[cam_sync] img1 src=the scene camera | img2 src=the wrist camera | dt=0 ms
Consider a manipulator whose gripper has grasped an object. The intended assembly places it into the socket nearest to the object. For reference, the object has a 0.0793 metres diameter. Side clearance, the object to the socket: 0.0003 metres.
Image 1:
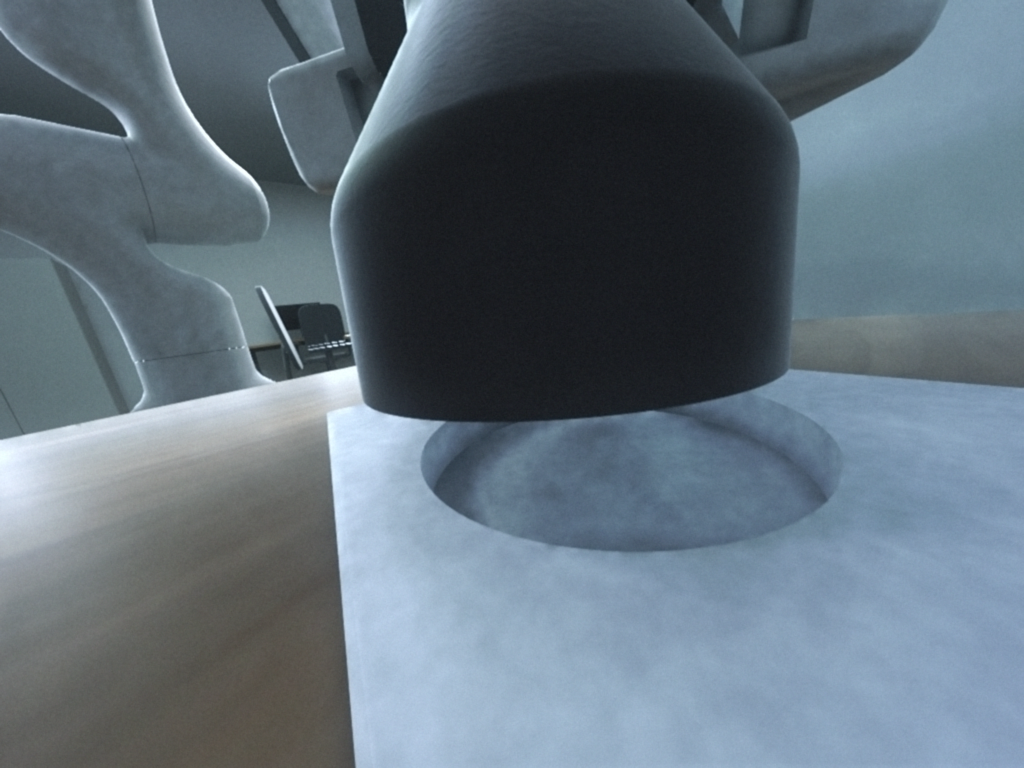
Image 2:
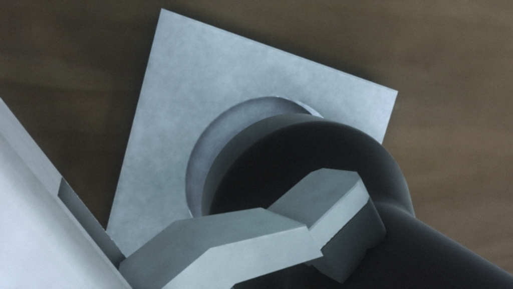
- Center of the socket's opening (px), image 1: (596, 421)
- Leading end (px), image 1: (555, 367)
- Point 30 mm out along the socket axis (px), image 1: (587, 287)
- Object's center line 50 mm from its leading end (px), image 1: (535, 116)
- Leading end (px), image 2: (290, 201)
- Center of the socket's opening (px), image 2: (270, 181)
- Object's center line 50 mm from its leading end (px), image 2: (341, 256)
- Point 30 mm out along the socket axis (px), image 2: (293, 200)
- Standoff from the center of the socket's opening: 13.7 mm
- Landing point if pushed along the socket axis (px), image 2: (280, 192)
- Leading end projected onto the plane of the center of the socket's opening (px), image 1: (560, 424)
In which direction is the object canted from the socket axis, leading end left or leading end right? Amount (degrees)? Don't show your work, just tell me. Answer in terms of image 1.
Left, 1°
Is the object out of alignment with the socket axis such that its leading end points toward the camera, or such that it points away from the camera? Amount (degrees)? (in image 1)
Toward, 4°
